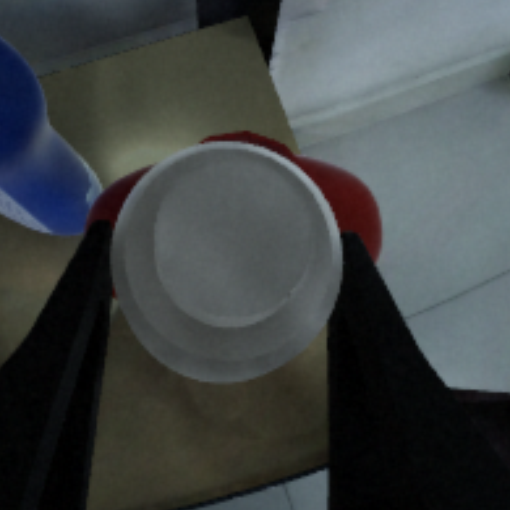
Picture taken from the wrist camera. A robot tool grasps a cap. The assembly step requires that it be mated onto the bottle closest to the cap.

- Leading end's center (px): [222, 273]
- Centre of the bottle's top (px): [239, 204]
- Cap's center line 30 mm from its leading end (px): [231, 239]
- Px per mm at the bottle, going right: 3.9
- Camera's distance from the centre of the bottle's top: 16.2 cm

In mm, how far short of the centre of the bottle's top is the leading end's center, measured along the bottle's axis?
Unclear when looking along the axis: roughly 18 to 36 mm. A look from the side would help.
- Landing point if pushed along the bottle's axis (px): [220, 284]
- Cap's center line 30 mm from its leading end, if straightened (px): [225, 253]

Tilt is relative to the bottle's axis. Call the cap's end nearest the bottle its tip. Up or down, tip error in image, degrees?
Down 4°

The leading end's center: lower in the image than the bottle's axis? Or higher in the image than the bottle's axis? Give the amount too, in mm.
Lower, 20.6 mm

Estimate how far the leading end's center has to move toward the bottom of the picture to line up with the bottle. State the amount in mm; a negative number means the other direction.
-20.6

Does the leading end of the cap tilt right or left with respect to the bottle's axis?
Left

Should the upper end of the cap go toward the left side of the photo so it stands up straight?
Yes
